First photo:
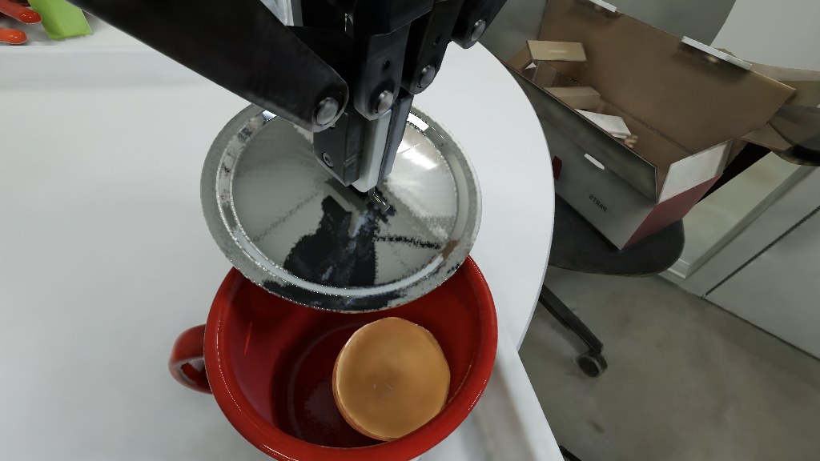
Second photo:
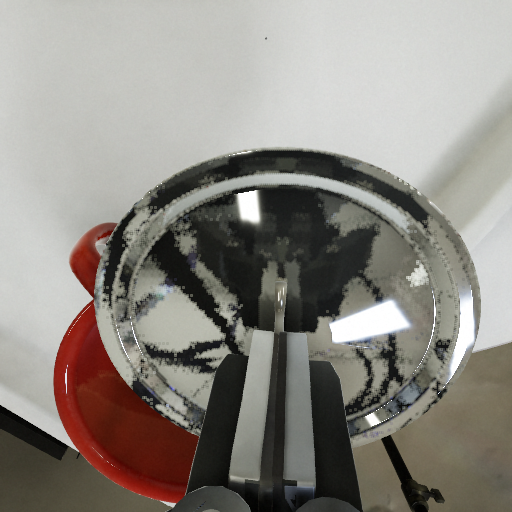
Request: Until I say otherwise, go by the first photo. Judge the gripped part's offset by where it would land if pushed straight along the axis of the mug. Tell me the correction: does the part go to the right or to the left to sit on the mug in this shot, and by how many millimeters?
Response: To the right, 1 millimeter

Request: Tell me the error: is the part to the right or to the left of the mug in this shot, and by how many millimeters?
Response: To the left, 1 millimeter

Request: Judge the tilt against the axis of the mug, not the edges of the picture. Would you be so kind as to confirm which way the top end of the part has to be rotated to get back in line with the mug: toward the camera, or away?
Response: Away

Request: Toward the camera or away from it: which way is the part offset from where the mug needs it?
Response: Away

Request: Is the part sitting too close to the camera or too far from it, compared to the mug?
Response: Too far

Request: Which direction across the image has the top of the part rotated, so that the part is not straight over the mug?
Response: Right
